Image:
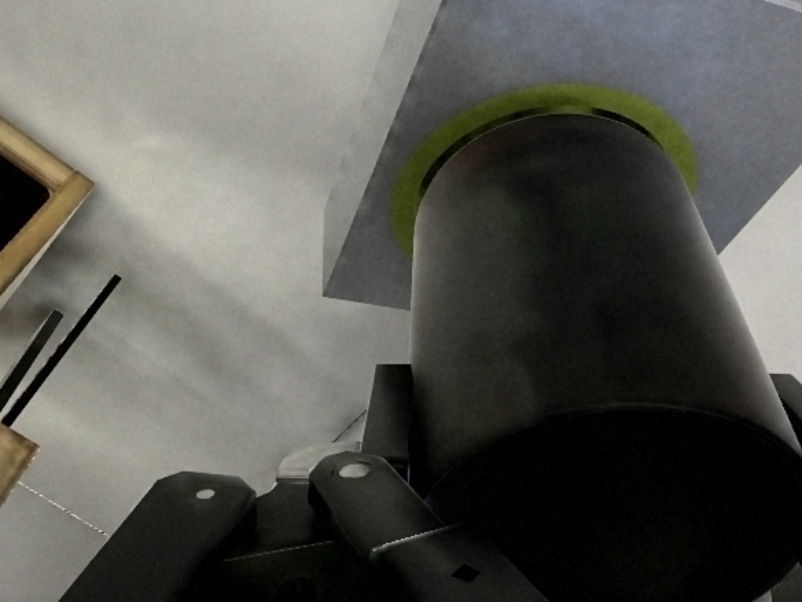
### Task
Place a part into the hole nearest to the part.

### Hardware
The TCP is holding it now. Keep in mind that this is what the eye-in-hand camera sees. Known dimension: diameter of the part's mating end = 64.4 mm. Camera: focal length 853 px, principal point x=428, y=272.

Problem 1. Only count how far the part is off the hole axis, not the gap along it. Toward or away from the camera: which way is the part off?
Toward the camera

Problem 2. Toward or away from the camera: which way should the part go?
Away from the camera

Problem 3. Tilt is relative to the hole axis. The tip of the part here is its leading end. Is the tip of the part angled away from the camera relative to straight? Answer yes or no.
yes
